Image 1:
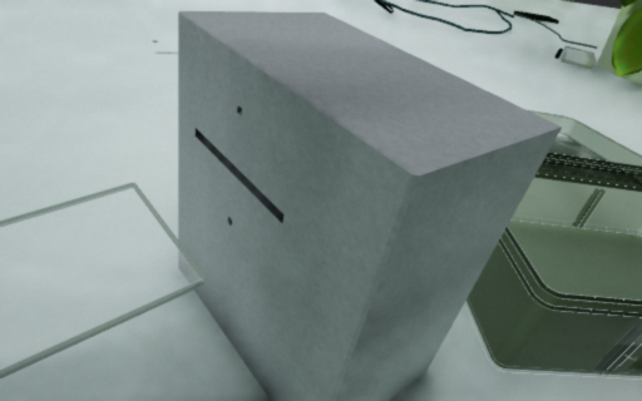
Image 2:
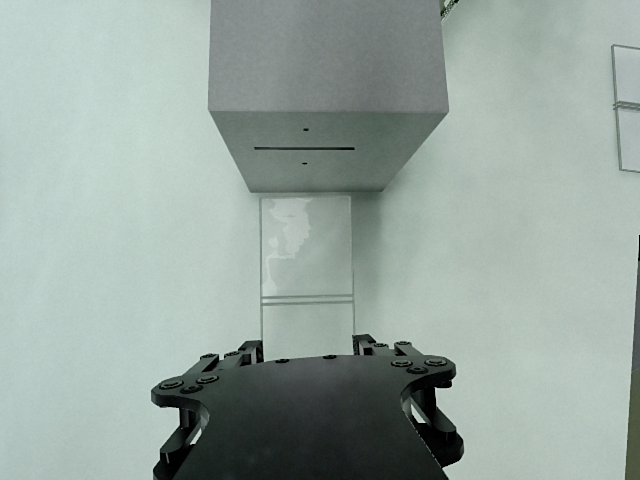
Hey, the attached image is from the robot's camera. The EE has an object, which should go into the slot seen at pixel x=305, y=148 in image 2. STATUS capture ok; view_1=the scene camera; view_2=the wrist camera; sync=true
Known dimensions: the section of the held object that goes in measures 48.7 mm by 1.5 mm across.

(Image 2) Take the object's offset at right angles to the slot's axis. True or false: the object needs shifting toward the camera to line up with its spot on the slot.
True

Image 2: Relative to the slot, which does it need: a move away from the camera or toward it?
toward

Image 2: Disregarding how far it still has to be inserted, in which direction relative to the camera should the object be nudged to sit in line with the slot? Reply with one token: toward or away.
toward

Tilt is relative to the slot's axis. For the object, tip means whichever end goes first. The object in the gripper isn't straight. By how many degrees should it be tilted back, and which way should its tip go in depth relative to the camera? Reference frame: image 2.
5°, tip away from the camera
